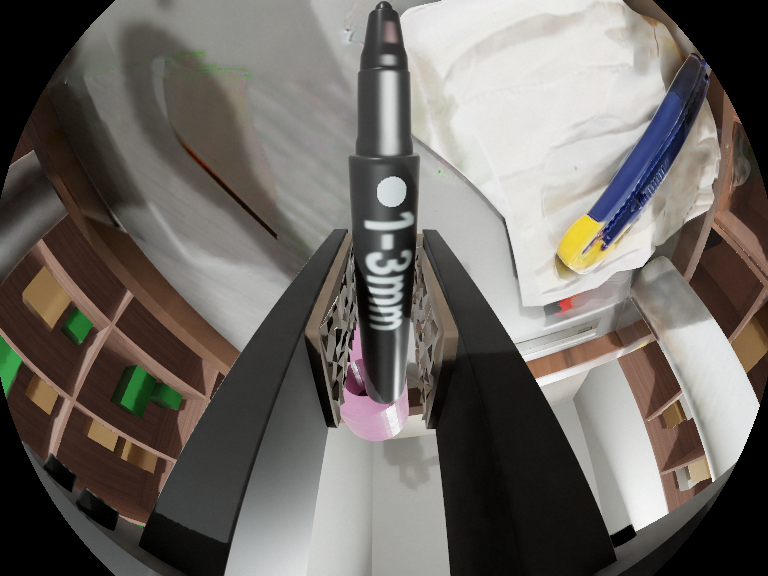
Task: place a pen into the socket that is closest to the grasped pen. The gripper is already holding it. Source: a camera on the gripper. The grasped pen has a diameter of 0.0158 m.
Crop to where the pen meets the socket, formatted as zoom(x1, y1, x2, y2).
zoom(280, 280, 480, 480)
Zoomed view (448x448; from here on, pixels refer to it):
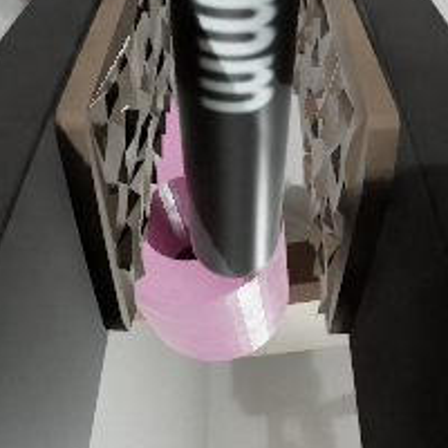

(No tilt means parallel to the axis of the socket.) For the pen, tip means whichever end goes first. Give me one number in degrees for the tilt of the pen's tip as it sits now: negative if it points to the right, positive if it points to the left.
+7°

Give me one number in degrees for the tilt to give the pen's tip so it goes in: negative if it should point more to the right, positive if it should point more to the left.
-7°

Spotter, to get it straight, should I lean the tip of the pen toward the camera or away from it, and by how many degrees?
Away from the camera, 5°

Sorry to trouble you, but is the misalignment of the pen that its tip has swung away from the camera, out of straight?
No

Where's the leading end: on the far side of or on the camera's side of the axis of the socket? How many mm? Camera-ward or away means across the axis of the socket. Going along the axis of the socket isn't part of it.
camera's side, 10 mm

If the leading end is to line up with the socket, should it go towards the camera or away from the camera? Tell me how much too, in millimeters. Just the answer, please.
away, 10 mm

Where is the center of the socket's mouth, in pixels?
(188, 216)

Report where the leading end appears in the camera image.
(234, 245)

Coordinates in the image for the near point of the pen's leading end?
(246, 279)

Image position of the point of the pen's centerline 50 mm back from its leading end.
(234, 28)

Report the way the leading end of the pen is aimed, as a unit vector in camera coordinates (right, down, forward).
[0.00, 0.80, 0.59]

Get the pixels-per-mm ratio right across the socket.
5.1

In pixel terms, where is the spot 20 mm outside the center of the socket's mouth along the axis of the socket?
(169, 160)

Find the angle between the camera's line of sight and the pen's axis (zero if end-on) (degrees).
32 deg

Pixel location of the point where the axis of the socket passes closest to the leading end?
(186, 211)
